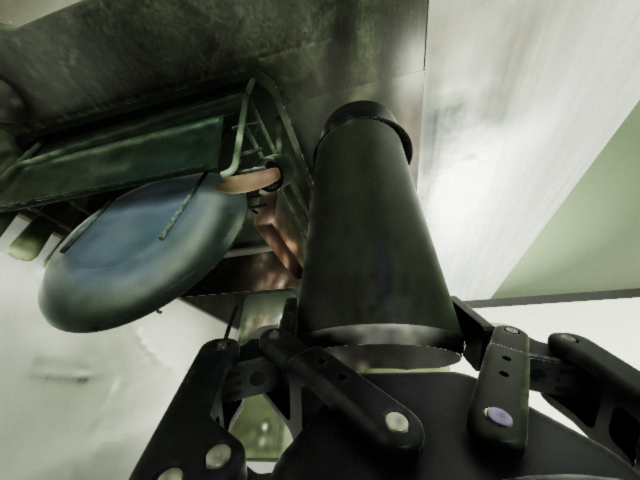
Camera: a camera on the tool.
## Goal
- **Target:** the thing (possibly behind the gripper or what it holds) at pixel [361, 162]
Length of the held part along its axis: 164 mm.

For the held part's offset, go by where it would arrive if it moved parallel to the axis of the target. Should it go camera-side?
No.

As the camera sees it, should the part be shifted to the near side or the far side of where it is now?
the far side

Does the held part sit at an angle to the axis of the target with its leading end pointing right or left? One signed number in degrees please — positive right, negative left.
0

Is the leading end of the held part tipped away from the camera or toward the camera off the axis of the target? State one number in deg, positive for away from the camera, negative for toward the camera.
1

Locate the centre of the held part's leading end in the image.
(358, 157)

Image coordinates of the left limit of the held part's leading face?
(317, 164)

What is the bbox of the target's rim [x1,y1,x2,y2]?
[315, 119, 409, 194]

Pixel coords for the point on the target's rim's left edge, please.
(316, 169)

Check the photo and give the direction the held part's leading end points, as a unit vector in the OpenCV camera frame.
[0.02, -0.82, 0.57]

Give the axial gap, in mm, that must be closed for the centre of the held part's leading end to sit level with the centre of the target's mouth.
4 mm

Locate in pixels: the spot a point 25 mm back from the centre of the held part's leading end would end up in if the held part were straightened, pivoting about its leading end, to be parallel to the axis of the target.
(361, 178)

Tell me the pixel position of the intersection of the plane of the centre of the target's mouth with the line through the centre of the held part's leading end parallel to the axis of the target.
(358, 154)

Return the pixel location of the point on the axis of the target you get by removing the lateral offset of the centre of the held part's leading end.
(362, 165)
